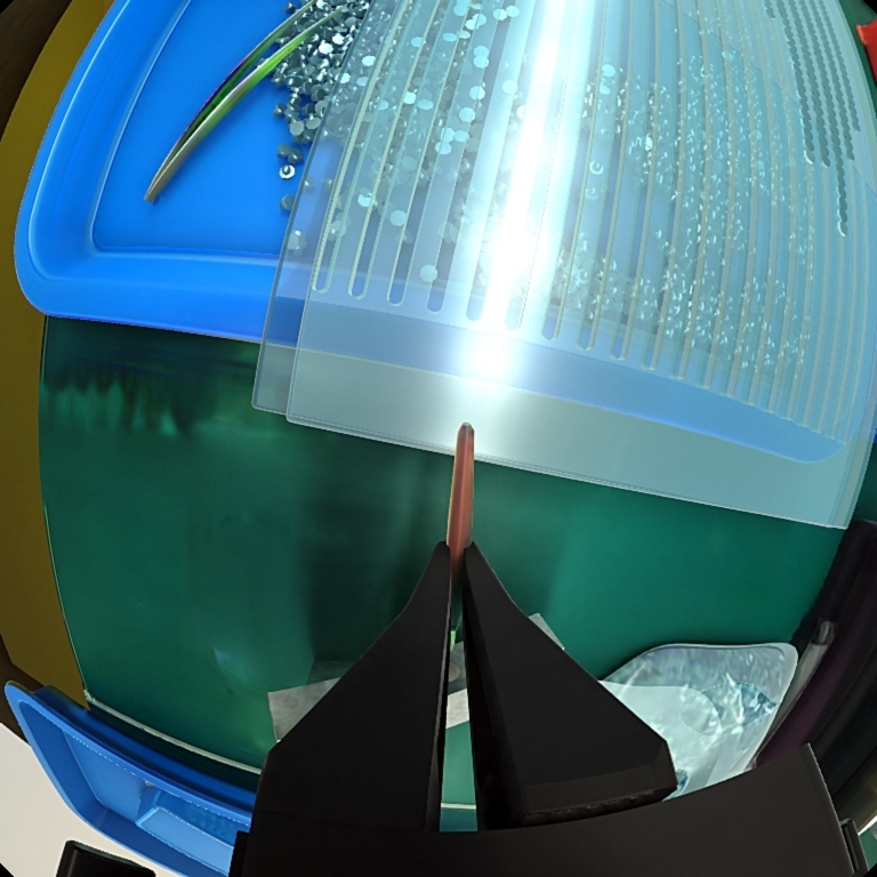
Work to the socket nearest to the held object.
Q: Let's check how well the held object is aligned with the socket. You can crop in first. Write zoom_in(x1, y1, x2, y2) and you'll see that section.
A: zoom_in(420, 570, 540, 690)
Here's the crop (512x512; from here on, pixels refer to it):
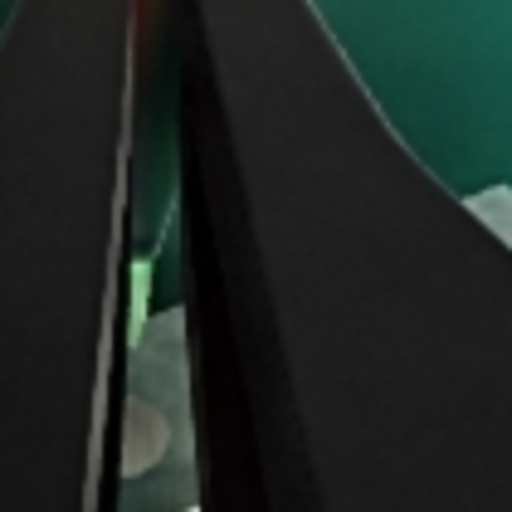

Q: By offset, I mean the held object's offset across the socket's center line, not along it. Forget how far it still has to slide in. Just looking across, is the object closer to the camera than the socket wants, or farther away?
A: farther away

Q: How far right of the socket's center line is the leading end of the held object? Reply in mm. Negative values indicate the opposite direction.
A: 0.3

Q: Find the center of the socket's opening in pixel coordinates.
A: (118, 435)

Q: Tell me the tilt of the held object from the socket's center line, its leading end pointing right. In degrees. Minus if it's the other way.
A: 0

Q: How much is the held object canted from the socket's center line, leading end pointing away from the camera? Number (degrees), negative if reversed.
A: -2

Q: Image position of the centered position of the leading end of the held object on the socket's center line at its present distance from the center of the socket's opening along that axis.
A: (122, 395)

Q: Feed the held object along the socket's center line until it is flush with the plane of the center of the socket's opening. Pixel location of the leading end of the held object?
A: (126, 384)

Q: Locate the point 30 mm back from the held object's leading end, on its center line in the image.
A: (150, 92)

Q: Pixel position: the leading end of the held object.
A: (130, 343)

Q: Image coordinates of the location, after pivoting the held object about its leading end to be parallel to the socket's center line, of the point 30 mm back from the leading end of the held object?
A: (151, 103)
